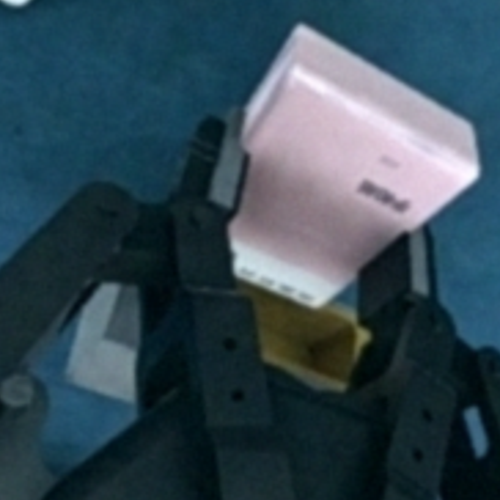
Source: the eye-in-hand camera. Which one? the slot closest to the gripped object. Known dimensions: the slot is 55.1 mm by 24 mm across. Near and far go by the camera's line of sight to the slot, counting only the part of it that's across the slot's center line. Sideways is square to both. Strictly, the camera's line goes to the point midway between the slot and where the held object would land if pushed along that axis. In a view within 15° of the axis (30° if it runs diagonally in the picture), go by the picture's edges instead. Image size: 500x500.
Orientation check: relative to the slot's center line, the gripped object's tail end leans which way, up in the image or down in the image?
up
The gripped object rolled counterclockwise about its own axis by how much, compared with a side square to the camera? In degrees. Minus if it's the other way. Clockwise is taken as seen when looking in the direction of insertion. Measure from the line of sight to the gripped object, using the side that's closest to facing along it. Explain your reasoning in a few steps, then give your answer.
Across its leading end, its midline runs from (180,227) to (319,287)
Square to the camera, that would run from (193,207) to (311,309)
So it's rolled about 23° counterclockwise
Final answer: 23
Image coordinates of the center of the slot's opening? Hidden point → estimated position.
(289,326)
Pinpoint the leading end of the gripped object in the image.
(252,258)
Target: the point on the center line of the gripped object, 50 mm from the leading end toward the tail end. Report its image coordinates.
(336,161)
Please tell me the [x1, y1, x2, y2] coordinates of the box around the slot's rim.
[207, 263, 356, 387]
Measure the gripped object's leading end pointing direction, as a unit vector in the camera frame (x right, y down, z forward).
[-0.49, 0.52, 0.70]
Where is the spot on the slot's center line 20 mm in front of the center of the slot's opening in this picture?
(325,303)
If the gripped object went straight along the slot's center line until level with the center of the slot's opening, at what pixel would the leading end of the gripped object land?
(247,263)
